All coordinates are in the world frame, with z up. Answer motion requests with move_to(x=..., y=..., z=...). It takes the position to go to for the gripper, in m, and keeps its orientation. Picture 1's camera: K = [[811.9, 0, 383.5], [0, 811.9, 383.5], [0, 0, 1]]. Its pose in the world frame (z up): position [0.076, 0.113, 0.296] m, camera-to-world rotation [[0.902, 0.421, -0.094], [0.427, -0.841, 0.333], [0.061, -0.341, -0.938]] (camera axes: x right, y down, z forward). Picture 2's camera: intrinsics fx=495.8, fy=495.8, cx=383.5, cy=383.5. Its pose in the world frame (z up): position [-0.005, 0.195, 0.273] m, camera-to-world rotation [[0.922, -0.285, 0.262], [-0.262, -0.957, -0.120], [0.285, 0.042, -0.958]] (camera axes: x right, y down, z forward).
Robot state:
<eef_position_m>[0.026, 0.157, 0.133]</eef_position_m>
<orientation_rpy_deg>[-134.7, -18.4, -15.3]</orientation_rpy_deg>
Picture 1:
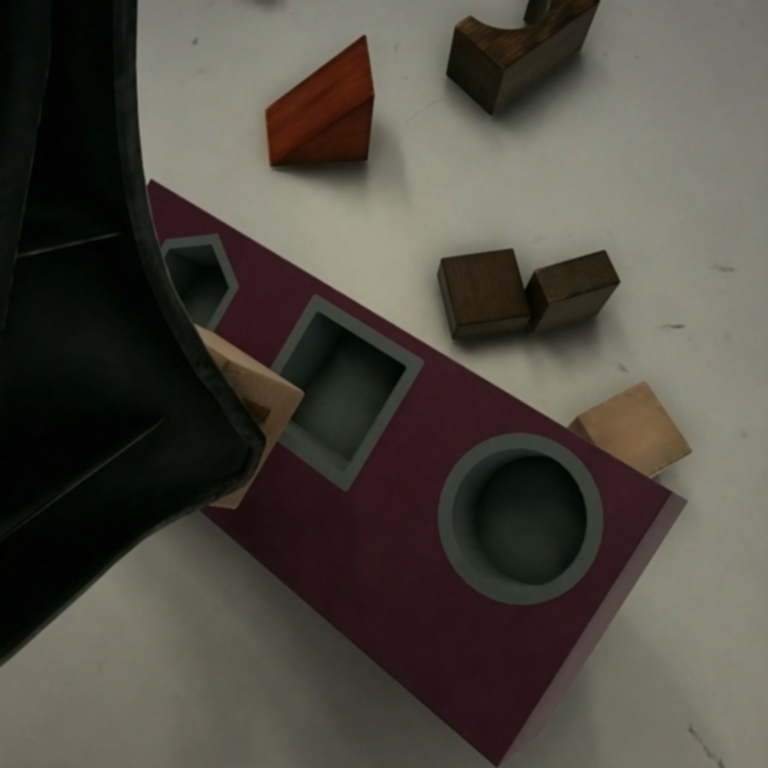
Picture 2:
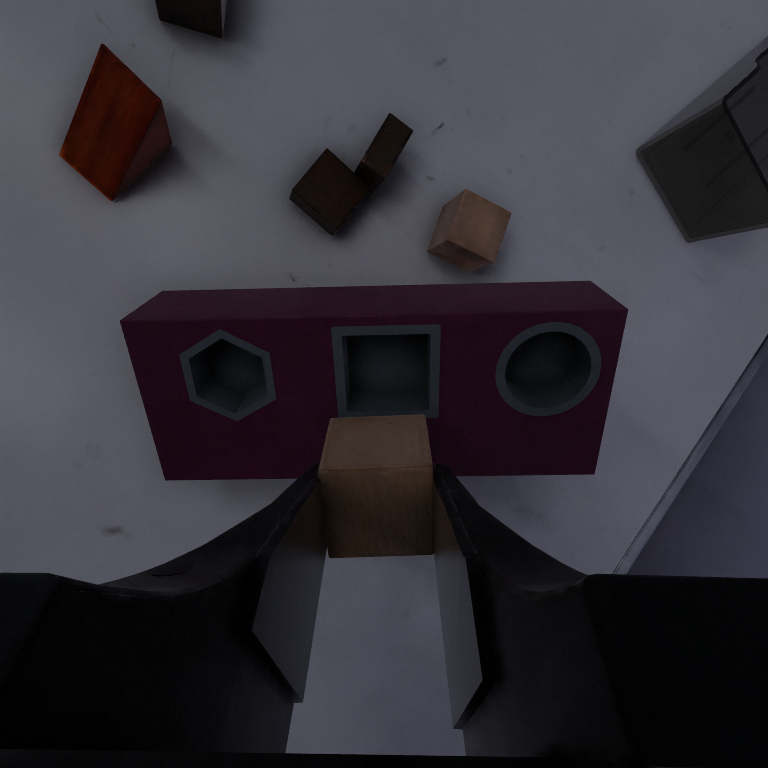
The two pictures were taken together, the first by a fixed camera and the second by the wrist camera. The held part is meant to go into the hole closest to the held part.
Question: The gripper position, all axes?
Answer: [0.026, 0.157, 0.133]
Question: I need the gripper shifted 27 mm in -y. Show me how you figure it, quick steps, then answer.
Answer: Now at [0.026, 0.157, 0.133]
Move by [0.000, -0.027, 0.000]
x: 0.026 + 0.000 = 0.026
y: 0.157 - 0.027 = 0.130
z: 0.133 + 0.000 = 0.133
Answer: move_to(x=0.026, y=0.130, z=0.133)
